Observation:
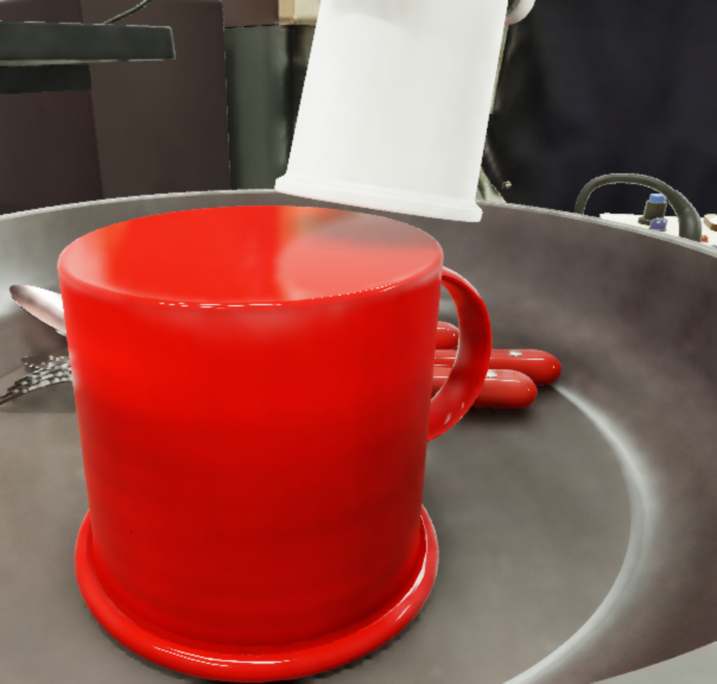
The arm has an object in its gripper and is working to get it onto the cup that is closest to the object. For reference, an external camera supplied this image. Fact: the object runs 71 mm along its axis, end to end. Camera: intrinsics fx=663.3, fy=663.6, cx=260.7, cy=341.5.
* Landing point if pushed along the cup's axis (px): (374, 227)
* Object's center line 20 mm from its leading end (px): (392, 114)
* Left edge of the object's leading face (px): (274, 190)
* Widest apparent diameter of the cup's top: 387 px
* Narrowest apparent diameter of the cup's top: 99 px
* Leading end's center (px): (375, 205)
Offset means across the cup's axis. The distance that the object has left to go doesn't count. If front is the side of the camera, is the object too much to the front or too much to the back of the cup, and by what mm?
Too much to the back, 13.1 mm.
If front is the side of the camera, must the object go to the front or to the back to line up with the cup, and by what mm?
To the front, 13.1 mm.
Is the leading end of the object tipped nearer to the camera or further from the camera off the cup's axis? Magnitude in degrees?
9 degrees nearer
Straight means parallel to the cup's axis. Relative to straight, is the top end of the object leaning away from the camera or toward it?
It leans 9 degrees away from the camera.
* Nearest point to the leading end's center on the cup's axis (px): (250, 218)
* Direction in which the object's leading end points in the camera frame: [-0.14, 0.96, 0.25]
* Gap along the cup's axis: 5.1 mm
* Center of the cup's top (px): (250, 242)
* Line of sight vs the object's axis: 88 degrees
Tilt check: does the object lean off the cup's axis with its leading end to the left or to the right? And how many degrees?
9 degrees left
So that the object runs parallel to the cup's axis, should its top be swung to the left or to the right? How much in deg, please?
9 degrees left
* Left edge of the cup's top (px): (67, 242)
